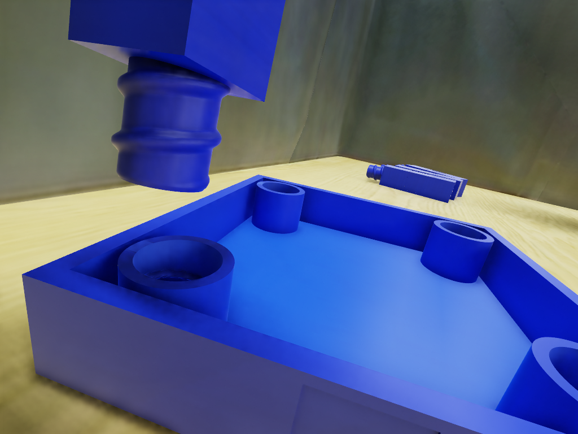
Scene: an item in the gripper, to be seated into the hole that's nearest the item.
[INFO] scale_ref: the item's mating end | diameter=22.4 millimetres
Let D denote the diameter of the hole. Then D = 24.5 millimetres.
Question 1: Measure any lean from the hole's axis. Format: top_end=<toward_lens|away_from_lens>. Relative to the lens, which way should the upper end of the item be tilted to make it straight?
top_end=toward_lens

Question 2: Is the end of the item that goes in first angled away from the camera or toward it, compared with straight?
toward

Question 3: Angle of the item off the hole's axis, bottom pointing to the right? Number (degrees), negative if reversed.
-6

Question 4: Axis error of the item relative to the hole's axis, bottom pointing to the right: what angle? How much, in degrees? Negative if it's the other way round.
-6

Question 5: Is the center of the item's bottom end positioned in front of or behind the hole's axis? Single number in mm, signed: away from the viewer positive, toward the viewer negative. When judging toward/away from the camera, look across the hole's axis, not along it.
-5.0

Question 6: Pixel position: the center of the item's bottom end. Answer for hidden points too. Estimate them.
(164, 182)

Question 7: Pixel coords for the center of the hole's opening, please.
(180, 258)

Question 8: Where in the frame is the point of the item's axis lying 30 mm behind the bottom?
(183, 51)

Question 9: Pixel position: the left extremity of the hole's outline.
(132, 258)

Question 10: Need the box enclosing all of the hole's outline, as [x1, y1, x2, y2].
[132, 239, 222, 281]

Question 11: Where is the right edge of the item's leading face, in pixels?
(206, 189)

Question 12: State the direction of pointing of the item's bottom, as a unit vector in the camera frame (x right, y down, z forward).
[-0.23, 0.95, 0.20]

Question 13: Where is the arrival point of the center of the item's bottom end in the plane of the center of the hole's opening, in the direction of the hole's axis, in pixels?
(161, 267)

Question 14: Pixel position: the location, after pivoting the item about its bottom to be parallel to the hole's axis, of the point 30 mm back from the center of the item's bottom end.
(169, 44)

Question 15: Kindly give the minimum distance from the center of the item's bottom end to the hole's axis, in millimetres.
7.0 mm
